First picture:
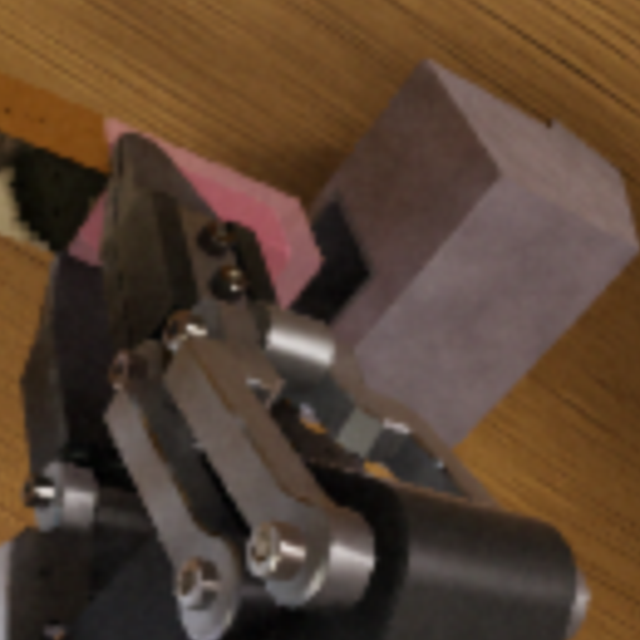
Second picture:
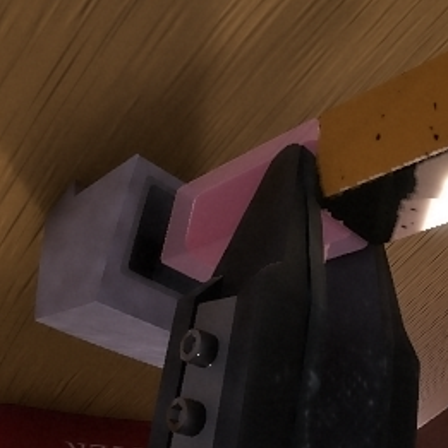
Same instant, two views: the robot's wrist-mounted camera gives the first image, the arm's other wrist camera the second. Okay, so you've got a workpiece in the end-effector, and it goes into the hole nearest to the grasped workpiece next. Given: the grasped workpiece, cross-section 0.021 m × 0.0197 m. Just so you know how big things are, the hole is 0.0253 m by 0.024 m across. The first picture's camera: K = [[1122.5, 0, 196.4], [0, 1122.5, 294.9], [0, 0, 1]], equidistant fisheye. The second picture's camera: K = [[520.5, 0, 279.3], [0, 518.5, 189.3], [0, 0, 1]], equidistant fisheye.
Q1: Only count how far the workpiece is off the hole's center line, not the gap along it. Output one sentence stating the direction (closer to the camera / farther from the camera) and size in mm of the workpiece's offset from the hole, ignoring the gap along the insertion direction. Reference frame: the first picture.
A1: The workpiece is 2 mm closer to the camera.
